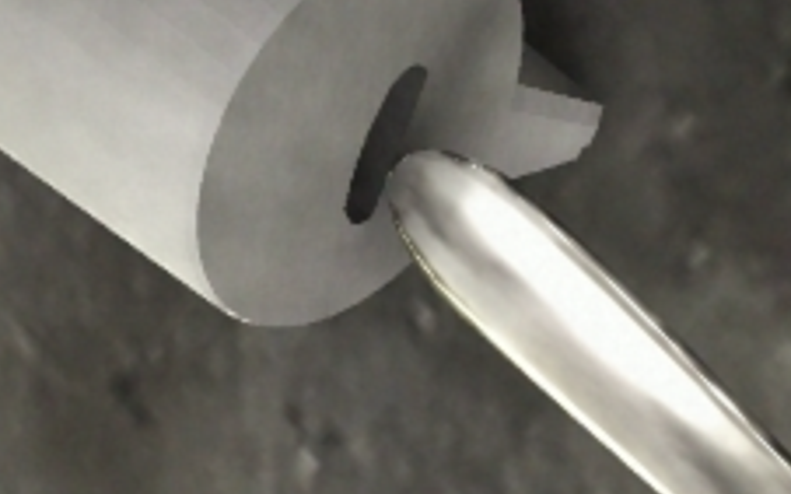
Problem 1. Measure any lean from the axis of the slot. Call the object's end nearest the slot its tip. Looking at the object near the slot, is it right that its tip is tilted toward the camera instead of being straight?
No
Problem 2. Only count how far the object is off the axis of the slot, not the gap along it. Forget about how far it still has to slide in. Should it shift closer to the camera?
Yes
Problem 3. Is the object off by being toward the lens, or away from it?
Away from the lens, 1.9 mm.
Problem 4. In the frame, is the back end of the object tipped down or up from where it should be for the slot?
down
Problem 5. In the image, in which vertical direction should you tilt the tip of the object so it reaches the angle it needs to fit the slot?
Down
